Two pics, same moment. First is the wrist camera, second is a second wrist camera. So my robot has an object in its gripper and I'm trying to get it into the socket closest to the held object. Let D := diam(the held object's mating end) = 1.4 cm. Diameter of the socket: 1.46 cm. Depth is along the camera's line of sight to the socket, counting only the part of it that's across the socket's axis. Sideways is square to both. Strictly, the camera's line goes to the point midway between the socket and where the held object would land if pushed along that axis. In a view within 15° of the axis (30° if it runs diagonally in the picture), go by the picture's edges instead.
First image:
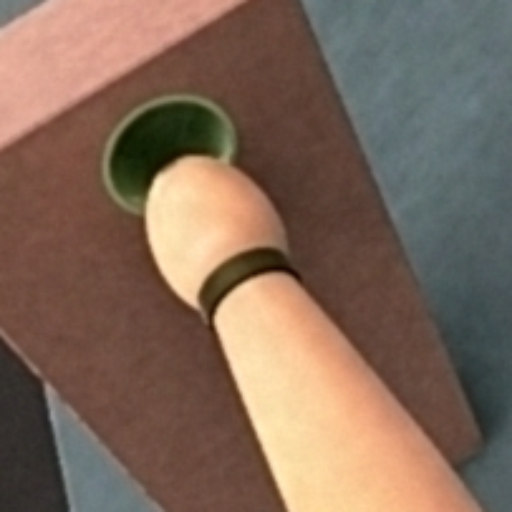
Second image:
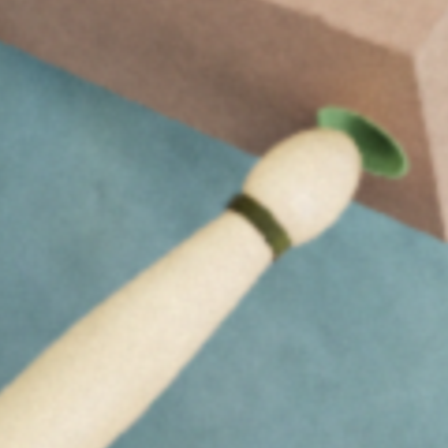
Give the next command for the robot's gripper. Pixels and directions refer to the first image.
Tilt the object's back end 13° toward the camera, pivoting on its leading end. Shift the object 1.8 mm toward the camera. Then guide it straight in.
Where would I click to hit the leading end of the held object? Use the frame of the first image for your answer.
[177, 172]
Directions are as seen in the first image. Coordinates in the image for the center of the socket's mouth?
[170, 158]
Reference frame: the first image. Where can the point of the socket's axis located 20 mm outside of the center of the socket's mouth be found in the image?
[231, 259]
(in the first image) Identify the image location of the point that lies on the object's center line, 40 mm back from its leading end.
[344, 451]
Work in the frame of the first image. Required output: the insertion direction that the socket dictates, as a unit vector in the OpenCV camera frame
[-0.33, -0.60, 0.72]
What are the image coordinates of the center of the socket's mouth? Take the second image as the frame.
[362, 142]
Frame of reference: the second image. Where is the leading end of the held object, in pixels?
[349, 140]
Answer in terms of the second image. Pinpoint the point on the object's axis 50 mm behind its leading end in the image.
[101, 374]
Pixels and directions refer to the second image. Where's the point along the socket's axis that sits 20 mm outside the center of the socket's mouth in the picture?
[290, 246]
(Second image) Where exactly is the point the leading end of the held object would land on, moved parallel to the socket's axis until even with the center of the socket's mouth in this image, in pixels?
[351, 137]
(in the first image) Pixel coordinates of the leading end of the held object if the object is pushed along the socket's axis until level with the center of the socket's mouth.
[176, 169]
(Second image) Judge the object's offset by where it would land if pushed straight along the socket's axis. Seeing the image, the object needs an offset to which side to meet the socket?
The right
